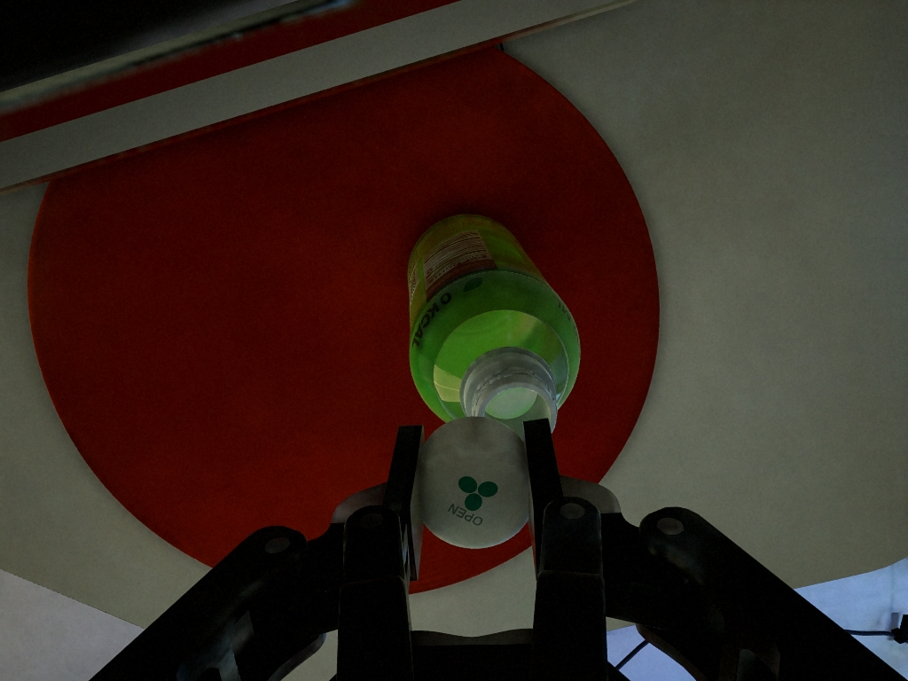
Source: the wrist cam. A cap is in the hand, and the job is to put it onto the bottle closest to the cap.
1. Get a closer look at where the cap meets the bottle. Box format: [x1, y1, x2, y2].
[260, 270, 590, 600]
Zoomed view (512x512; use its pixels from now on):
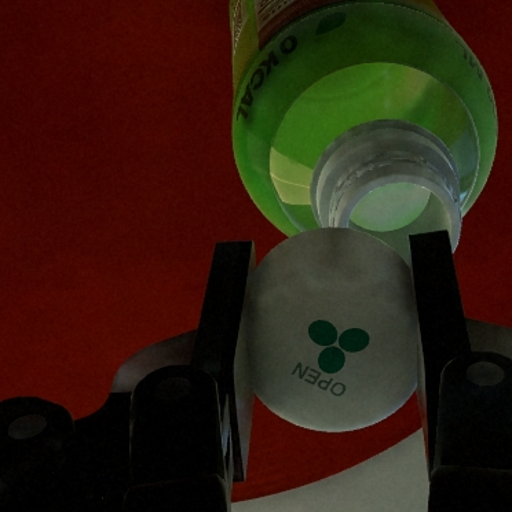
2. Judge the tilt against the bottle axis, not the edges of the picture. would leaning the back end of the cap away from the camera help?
yes
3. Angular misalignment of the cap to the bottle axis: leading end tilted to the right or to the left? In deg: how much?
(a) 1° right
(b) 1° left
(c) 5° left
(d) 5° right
d
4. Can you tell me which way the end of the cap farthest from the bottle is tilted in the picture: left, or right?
Left
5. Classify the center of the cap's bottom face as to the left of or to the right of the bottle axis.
Left
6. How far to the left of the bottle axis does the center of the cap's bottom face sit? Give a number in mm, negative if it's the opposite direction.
15.2
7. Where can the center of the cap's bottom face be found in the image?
(332, 303)
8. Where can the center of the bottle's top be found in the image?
(399, 231)
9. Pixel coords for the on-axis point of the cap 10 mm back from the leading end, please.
(333, 332)
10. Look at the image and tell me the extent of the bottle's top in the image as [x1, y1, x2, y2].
[337, 174, 459, 286]
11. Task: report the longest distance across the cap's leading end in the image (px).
173 px
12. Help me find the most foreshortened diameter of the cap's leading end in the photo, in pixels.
153 px
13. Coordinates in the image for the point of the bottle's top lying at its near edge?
(385, 175)
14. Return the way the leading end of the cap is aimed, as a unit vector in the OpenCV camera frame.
[0.02, -0.31, 0.95]
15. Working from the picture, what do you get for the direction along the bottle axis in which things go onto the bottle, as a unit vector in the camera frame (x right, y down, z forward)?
[-0.06, -0.32, 0.94]
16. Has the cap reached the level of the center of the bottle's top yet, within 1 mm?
No
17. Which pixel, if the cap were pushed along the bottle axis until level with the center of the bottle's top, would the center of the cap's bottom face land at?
(320, 234)
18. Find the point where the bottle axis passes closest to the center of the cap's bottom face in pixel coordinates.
(422, 299)
